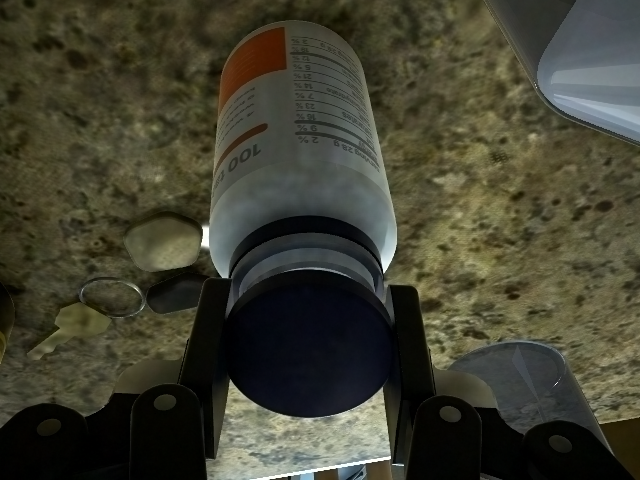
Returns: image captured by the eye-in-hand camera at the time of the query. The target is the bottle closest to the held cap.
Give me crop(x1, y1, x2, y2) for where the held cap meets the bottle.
crop(190, 230, 420, 460)
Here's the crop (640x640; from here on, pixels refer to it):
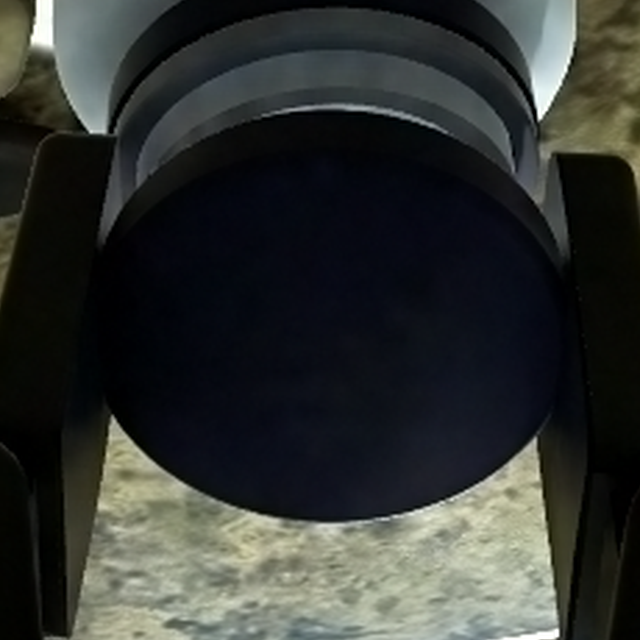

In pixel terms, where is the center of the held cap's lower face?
(331, 302)

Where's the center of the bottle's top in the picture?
(328, 219)

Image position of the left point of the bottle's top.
(135, 233)

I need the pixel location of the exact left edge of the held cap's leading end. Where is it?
(98, 310)

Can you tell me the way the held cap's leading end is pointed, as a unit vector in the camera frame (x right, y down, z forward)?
[0.00, -0.52, 0.86]

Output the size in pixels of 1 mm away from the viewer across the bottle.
7.4

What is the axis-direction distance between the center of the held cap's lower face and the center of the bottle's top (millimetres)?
9.4

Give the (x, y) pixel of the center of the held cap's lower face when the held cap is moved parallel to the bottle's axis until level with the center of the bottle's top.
(325, 215)

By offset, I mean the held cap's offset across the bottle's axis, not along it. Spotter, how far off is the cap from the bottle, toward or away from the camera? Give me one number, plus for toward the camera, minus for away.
+0.6 mm

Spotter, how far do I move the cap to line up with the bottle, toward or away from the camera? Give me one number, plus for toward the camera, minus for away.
-0.6 mm

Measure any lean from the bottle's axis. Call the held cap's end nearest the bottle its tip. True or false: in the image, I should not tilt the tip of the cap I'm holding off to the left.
False

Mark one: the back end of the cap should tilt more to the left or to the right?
right

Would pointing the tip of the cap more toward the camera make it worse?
No

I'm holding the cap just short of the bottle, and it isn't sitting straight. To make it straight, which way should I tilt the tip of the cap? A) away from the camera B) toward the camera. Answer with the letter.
B
